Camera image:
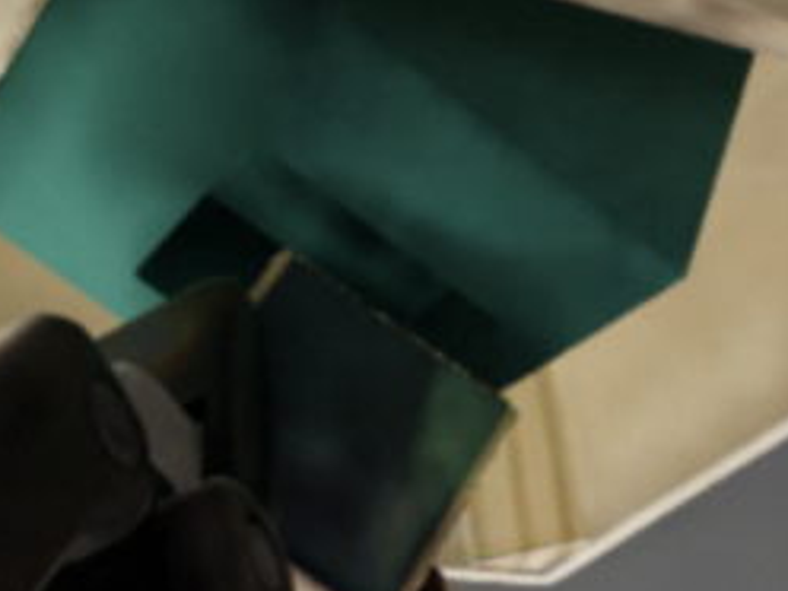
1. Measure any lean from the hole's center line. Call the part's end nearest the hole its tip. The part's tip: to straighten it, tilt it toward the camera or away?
Away, by 8°.
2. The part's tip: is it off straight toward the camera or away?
Toward, by 8°.
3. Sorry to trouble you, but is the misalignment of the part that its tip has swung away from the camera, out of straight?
No
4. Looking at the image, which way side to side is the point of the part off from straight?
Right
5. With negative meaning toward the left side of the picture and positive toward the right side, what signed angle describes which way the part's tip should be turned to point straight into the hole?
-7°
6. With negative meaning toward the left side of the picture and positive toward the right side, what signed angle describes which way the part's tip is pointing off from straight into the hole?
+7°
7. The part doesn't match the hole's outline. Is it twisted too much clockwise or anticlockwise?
anticlockwise
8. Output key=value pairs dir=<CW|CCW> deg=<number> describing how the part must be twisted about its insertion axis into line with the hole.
dir=CW deg=11
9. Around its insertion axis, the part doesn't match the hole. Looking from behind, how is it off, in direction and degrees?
Counter-clockwise by 11°
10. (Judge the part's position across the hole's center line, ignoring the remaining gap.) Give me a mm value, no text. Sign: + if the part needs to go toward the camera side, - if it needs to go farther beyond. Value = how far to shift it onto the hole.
2
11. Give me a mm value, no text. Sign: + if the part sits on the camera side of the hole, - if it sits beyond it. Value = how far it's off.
-2
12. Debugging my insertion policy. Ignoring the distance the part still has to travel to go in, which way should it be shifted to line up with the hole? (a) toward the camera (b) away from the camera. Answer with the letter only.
a
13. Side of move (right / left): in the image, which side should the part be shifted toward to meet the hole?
Left
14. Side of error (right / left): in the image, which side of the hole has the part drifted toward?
Right
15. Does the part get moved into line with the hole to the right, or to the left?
left
